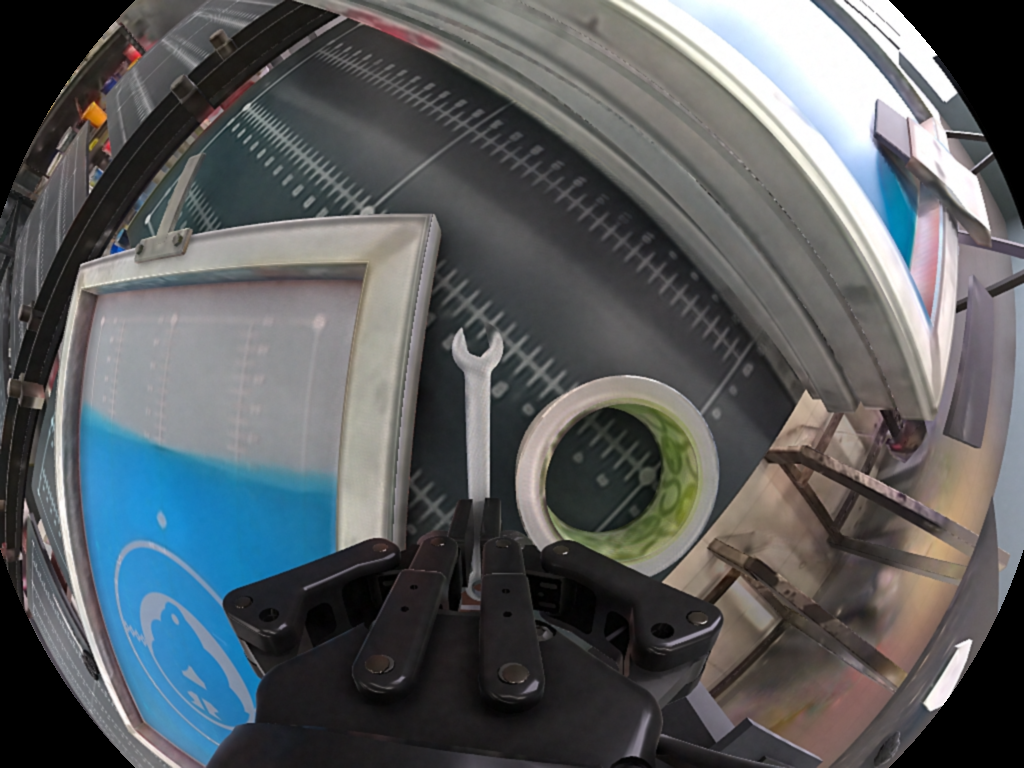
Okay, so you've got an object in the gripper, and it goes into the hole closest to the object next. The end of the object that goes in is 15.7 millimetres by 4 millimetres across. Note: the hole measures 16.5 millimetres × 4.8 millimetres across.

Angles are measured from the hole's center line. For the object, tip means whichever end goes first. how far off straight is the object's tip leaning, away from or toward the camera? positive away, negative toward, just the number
+10.2°

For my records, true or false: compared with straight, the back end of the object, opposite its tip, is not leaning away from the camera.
True

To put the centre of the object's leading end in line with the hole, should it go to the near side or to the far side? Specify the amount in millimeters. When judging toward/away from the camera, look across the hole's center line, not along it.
10.6 mm to the far side

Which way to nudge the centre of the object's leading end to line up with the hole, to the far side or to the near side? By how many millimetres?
10.6 mm to the far side

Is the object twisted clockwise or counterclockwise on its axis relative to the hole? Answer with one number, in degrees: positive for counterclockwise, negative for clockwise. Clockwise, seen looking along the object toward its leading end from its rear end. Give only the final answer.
2.7

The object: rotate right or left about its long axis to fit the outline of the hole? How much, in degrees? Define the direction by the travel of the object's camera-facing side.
2.7° left

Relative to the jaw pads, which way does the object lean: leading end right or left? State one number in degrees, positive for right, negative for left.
-0.3

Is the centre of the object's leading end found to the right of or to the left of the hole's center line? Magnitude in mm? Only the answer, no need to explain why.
4.2 mm right

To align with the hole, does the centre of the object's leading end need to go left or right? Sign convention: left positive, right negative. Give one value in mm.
4.2
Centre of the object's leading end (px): [482, 598]
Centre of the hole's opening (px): [474, 607]
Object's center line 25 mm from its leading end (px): [480, 557]
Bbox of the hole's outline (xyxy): [457, 604, 490, 610]
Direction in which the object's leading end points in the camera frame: [0.00, 1.00, 0.07]
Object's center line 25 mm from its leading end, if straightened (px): [480, 553]
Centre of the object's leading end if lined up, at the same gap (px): [473, 589]
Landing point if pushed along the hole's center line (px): [482, 616]
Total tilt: 10.2°
